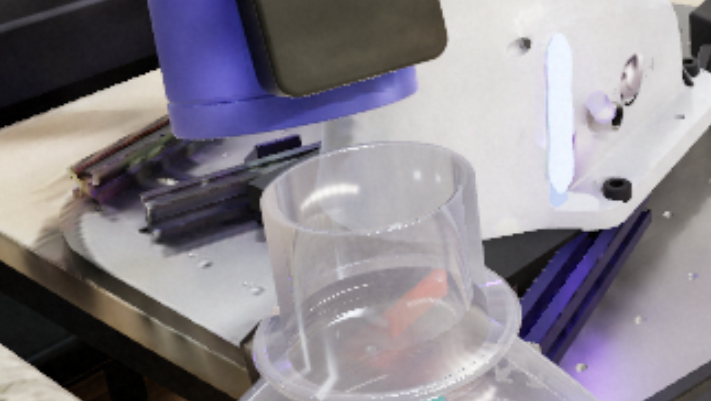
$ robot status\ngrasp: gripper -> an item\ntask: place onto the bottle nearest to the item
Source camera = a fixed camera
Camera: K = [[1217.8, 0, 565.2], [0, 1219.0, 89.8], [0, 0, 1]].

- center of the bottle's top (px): (368, 185)
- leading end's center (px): (298, 111)
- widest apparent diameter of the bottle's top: 216 px
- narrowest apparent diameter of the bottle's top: 93 px
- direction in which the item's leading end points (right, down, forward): [0.16, 0.98, 0.14]
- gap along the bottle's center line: 4.8 mm
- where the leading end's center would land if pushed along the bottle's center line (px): (304, 146)
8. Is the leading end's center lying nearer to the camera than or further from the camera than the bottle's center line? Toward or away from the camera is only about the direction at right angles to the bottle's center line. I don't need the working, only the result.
further
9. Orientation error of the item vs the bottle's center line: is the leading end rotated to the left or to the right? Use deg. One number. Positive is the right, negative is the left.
2
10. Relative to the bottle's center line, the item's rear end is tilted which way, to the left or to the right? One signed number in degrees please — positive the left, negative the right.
2
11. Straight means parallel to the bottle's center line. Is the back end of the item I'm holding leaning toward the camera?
No.
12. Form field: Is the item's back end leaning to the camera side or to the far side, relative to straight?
The back end leans 15° to the far side.
